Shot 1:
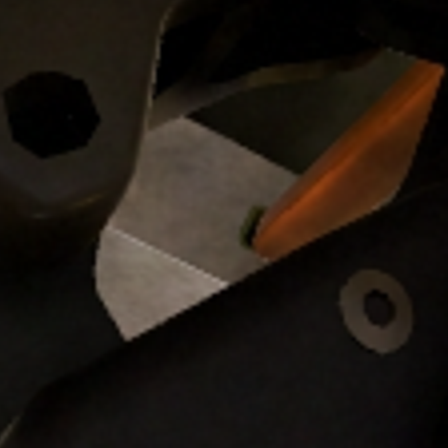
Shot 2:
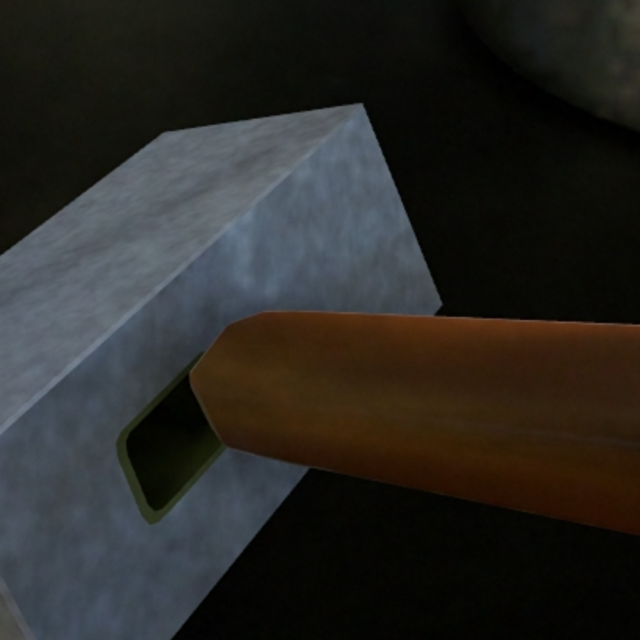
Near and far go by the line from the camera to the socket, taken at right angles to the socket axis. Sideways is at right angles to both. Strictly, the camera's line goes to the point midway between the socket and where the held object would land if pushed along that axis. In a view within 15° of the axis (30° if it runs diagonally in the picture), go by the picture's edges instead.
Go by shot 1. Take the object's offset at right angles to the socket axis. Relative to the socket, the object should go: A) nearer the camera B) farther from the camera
B
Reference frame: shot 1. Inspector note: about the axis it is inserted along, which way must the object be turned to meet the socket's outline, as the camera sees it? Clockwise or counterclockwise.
clockwise
